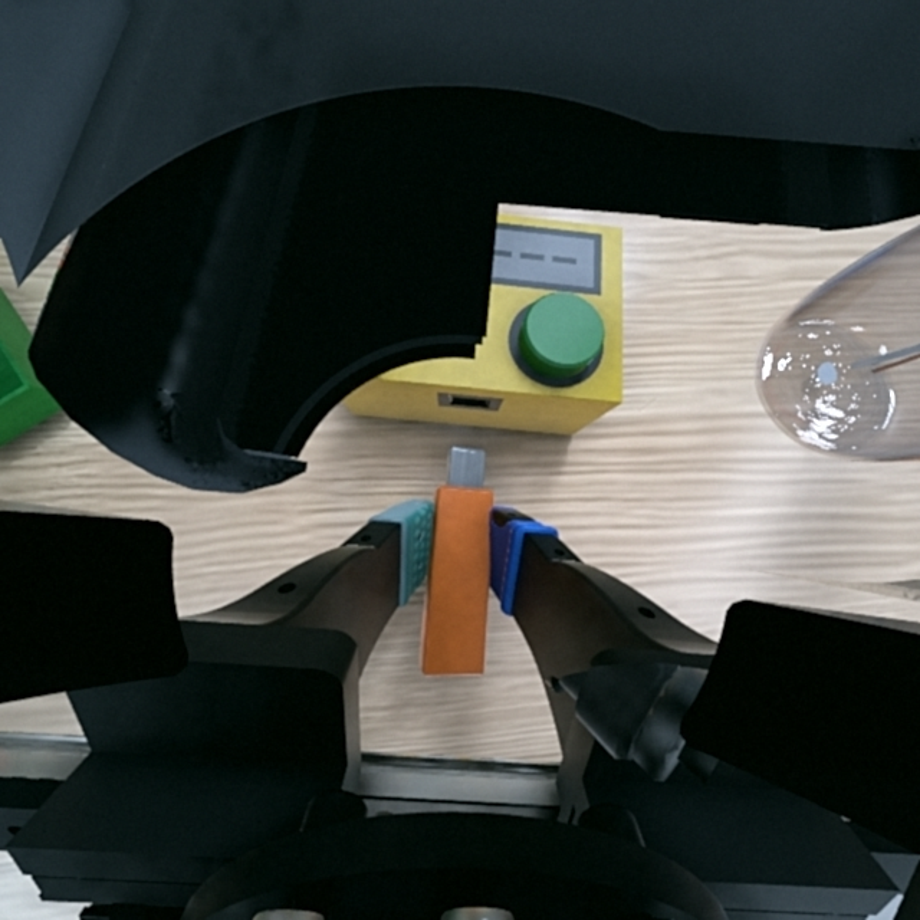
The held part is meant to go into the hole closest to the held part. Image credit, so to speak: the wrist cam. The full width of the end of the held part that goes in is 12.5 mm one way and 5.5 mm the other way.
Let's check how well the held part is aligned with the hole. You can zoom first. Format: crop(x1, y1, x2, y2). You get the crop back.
crop(340, 370, 600, 630)
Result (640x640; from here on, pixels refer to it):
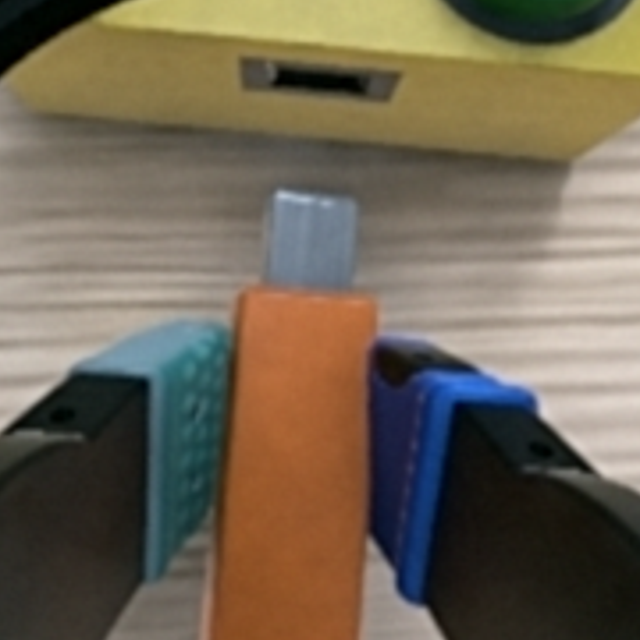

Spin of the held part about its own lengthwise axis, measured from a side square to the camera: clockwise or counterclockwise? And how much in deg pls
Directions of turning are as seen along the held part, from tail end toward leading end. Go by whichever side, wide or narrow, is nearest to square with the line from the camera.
clockwise, 13 degrees

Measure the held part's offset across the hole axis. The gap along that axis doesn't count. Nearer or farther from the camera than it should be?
nearer

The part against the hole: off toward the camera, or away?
toward the camera

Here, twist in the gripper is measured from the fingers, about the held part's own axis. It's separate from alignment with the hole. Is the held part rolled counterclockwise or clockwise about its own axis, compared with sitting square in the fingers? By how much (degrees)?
clockwise, 11 degrees

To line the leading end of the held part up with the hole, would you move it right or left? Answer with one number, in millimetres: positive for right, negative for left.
0

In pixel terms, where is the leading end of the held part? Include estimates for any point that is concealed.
[312, 195]

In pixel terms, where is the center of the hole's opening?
[317, 81]

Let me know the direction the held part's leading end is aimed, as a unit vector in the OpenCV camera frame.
[0.07, -0.98, 0.18]

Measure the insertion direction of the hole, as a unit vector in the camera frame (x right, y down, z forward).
[0.08, -0.98, 0.17]

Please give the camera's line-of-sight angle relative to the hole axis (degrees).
70 degrees

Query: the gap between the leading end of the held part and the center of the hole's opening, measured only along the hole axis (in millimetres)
19 mm

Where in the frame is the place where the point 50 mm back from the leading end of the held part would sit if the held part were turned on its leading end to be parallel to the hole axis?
[282, 560]

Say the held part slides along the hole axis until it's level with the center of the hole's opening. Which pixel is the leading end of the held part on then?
[322, 71]
